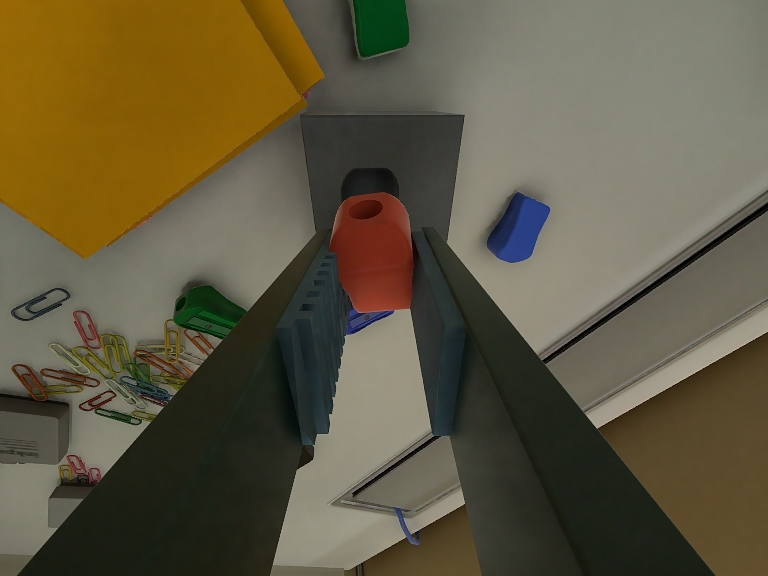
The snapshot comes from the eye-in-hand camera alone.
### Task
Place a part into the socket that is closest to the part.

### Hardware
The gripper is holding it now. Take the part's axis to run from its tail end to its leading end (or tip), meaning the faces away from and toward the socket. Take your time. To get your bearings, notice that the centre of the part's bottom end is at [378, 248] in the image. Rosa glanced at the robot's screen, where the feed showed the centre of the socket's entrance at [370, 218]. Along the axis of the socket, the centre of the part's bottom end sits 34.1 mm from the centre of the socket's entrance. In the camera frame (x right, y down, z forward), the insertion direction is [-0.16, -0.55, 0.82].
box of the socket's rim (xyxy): [341, 167, 398, 261]
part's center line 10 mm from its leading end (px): [377, 272]
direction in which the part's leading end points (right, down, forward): [0.01, -0.74, 0.68]
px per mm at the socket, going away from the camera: 2.4
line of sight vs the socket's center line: 21°
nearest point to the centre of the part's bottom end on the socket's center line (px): [384, 257]
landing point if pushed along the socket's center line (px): [366, 210]
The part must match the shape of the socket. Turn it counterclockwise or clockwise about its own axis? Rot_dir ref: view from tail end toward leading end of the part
clockwise
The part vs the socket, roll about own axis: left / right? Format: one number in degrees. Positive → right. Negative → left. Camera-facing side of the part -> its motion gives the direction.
-10
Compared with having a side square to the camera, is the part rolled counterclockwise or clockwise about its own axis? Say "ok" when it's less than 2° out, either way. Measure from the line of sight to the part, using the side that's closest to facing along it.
counterclockwise
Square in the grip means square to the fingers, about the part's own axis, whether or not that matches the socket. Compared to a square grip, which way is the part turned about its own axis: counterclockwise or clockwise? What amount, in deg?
8° counterclockwise
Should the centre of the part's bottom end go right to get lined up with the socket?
yes
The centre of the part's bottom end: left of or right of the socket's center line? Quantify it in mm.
1 mm left
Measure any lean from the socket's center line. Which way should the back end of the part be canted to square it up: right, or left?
It should be canted right.
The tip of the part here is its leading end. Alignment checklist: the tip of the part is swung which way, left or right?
right
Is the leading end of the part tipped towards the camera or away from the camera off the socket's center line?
towards
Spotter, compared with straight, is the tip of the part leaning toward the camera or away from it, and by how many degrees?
Toward the camera, 11°
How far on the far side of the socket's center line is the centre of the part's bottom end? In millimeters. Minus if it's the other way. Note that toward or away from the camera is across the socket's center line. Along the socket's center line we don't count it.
-4
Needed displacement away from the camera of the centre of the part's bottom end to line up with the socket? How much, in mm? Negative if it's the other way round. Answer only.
4
